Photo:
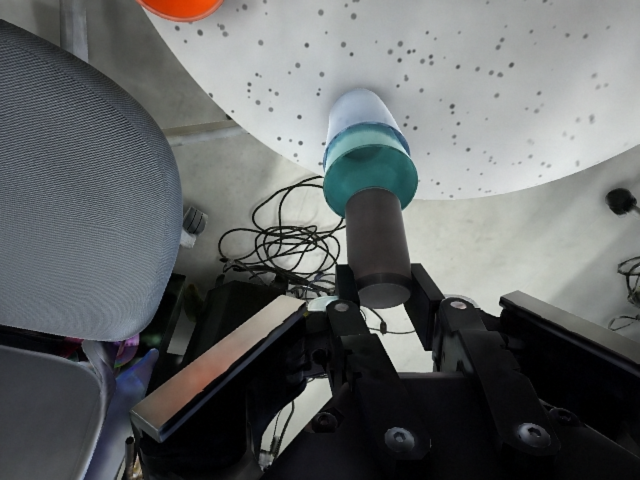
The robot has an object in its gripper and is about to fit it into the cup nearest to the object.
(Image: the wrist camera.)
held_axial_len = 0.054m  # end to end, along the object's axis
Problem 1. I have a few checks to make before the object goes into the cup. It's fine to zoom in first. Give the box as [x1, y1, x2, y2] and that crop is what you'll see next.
[250, 100, 460, 310]
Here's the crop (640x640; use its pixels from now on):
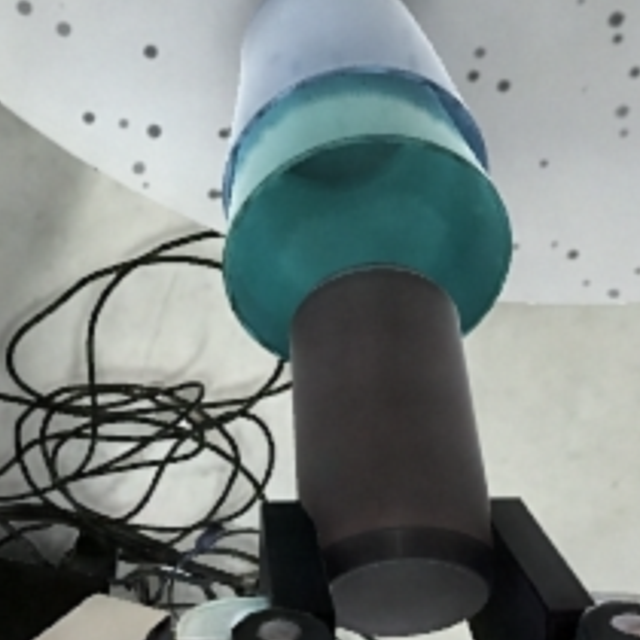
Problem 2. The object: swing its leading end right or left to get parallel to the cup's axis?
Left
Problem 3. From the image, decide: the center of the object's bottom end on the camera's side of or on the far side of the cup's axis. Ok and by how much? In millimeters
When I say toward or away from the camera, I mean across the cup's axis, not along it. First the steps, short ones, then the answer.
Leading end at (371, 312), cup at (366, 265)
Gap along the axis ≈ 4.4 mm
Pushed straight in, it lands at (368, 297)
Its miss has a component of 31.5 px away from the camera
Scale that way ≈ 4.94 px/mm
Offset = 31.5 / 4.94 = 6.4 mm
Final answer: Far side, 6.4 mm
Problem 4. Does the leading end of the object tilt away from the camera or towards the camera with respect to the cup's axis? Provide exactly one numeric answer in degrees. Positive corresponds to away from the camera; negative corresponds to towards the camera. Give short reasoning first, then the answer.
Leading end at (371, 312)
50 mm back along its center line: (399, 575)
If it were straight, that would be at (412, 527)
The difference has a component of 52.4 px away from the camera
At about 4.94 px/mm, that's 52.4 / 4.94 = 10.6 mm
Its rear end leans asin(10.6 / 50) = 12° that way, so its leading end points towards the camera
Final answer: -12
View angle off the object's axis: 48°
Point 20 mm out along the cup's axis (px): (380, 336)
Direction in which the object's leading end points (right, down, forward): [0.00, -0.80, 0.60]
